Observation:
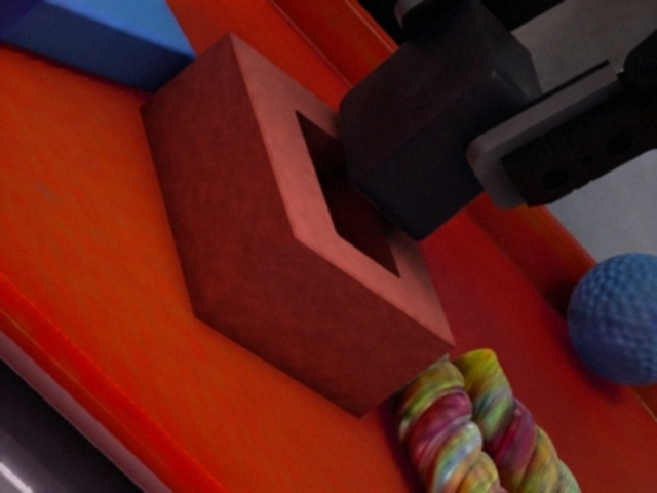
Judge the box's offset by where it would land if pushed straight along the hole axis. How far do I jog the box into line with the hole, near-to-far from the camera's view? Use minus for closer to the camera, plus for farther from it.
-15.8 mm
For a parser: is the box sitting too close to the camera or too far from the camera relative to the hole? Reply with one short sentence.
It is too far from the camera.
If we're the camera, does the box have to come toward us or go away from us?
toward us
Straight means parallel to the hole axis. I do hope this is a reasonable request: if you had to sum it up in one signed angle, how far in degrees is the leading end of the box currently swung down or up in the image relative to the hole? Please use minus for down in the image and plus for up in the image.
-2°
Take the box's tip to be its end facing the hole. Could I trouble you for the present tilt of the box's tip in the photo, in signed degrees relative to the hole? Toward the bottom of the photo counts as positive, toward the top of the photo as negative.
+2°
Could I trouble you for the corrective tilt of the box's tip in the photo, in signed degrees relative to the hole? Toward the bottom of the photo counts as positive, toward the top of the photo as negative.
-2°
